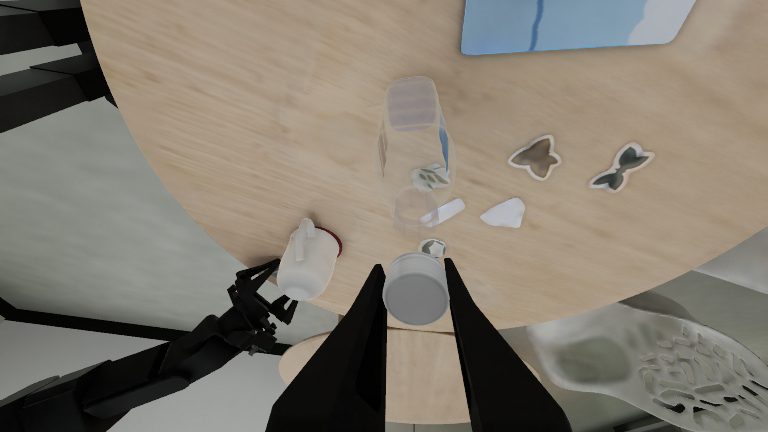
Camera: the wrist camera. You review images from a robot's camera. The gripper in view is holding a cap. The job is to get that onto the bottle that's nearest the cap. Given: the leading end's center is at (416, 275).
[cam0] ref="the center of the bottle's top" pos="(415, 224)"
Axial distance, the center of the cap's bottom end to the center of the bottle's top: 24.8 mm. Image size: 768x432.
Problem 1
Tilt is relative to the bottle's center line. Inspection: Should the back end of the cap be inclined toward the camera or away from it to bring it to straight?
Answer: The back end should be inclined 21° away from the camera.

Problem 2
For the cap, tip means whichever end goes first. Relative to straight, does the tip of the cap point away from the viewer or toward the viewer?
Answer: away

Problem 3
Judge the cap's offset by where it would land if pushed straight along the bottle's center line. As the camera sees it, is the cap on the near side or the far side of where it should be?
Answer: the far side

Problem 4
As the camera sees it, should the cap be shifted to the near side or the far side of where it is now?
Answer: the near side
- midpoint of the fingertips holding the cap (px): (413, 267)
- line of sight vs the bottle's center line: 43°
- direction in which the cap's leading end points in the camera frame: [0.13, -0.35, 0.93]
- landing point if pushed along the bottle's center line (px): (415, 242)
